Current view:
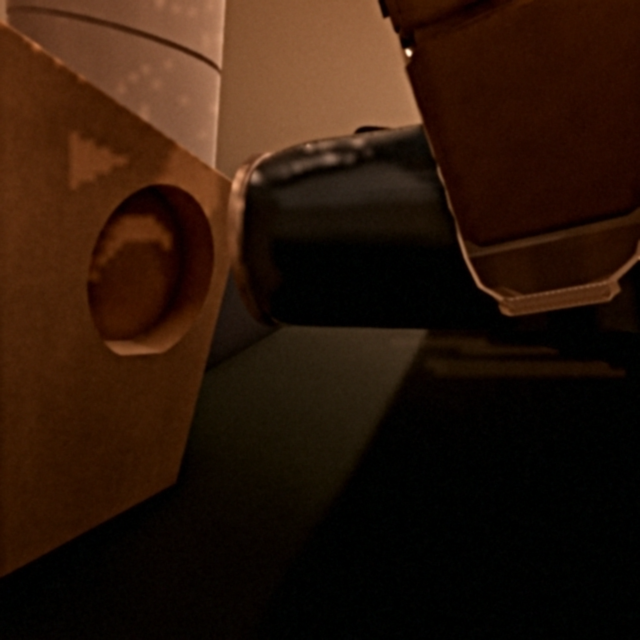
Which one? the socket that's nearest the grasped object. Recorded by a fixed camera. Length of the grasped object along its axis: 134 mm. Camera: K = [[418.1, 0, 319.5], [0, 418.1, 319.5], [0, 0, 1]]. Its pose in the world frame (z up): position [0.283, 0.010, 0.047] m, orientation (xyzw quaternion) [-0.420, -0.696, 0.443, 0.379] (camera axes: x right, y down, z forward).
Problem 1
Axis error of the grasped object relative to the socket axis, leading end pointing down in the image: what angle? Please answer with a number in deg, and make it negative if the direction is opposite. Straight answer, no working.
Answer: 14
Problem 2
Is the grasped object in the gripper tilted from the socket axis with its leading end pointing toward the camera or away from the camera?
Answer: Away
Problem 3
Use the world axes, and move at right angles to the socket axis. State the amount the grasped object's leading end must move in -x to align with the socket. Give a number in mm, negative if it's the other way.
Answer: -7.8
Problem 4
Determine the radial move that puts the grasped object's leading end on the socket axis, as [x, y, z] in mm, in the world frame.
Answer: [7.8, 0.0, -16.2]
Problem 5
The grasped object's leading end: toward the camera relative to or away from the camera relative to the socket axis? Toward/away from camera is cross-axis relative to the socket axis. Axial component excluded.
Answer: Away
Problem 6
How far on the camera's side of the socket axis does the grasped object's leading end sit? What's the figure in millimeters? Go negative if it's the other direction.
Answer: -3.4
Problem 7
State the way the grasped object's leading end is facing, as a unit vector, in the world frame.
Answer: [0.01, -0.97, -0.25]
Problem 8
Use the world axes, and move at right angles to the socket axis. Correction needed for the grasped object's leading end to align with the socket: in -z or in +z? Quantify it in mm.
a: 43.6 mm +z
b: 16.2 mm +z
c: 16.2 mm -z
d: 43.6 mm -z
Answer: c
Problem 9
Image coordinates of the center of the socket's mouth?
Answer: (162, 274)
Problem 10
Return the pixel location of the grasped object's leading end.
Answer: (274, 243)
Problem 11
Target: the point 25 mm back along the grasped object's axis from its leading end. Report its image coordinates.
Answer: (355, 238)
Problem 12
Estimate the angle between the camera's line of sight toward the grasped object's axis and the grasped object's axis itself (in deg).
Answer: 63
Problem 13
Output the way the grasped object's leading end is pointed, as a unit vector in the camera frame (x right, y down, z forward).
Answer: [-0.93, -0.01, 0.36]
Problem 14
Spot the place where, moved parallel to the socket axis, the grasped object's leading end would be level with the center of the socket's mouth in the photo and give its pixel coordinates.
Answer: (180, 222)
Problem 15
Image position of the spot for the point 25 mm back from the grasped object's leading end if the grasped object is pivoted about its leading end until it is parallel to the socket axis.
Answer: (353, 261)
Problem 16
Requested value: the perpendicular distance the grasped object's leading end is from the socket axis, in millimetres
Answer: 18.0
